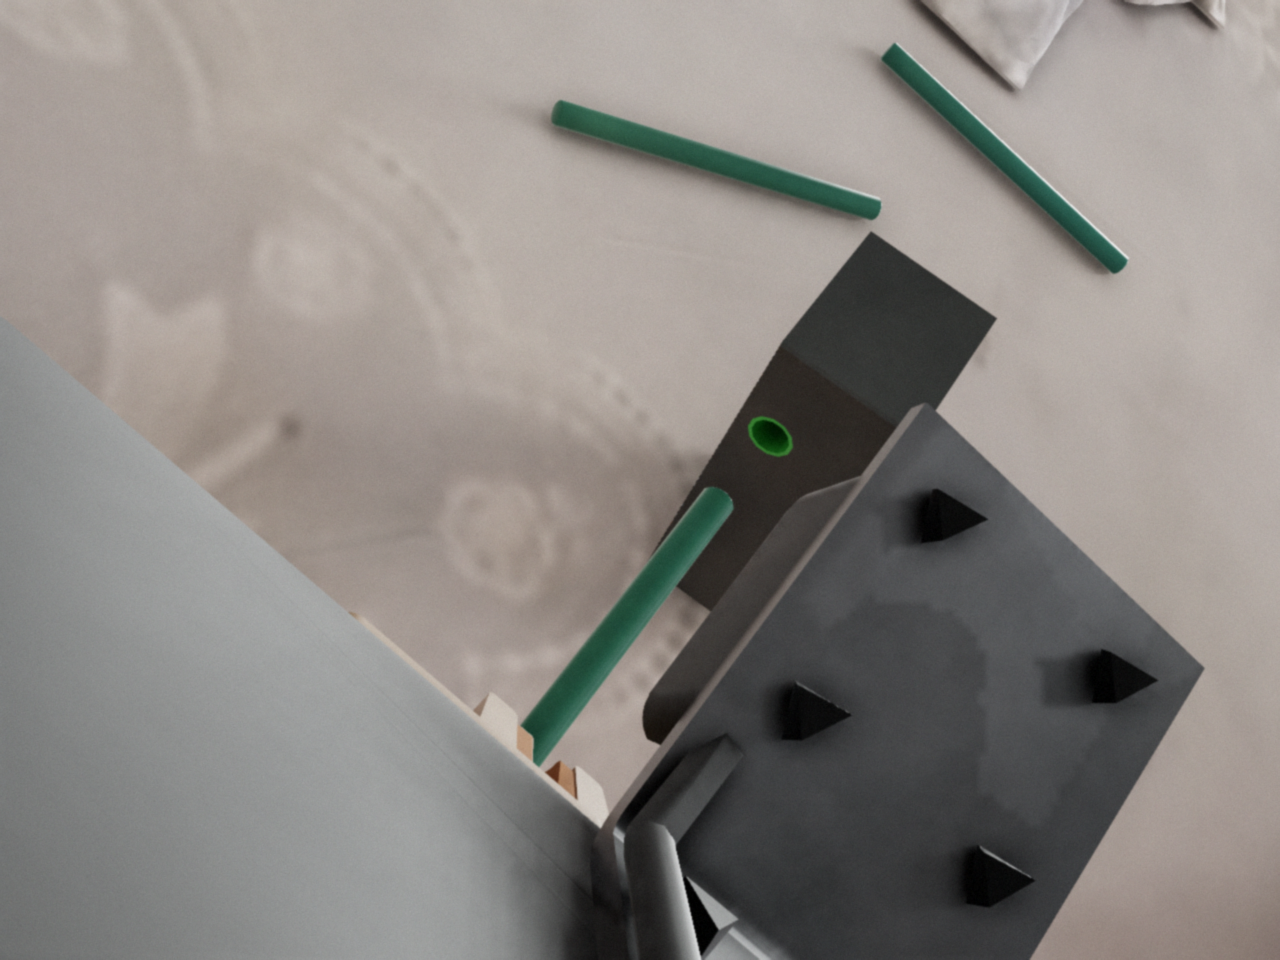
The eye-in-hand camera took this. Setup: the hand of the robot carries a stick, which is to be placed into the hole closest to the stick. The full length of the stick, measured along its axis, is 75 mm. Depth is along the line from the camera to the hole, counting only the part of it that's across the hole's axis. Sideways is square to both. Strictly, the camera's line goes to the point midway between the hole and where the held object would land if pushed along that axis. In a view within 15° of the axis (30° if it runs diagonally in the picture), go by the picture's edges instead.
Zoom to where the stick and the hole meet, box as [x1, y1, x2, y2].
[600, 370, 880, 650]
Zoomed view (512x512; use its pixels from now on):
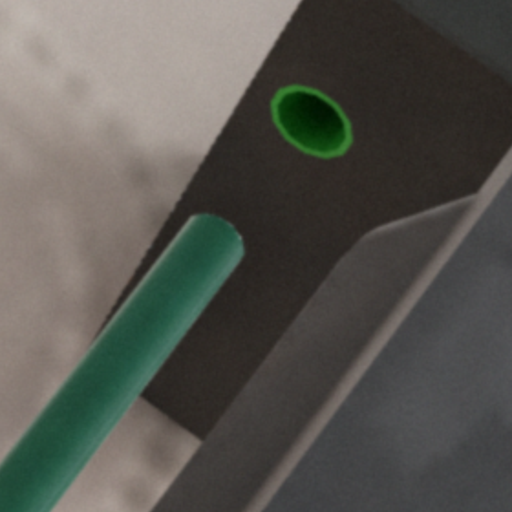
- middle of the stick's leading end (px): (217, 235)
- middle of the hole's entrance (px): (311, 121)
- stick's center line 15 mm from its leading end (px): (118, 365)
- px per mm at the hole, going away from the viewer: 8.1
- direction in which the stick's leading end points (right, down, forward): [0.52, -0.63, 0.58]
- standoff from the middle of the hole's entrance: 16.9 mm
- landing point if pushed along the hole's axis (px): (319, 103)
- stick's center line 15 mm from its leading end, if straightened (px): (119, 364)
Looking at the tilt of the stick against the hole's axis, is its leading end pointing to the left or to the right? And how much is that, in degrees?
0.0 degrees
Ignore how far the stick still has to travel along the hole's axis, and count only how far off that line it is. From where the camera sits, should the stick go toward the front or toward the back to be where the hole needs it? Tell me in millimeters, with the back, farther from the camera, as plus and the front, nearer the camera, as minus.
+2.4 mm
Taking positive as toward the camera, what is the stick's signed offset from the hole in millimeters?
+2.4 mm
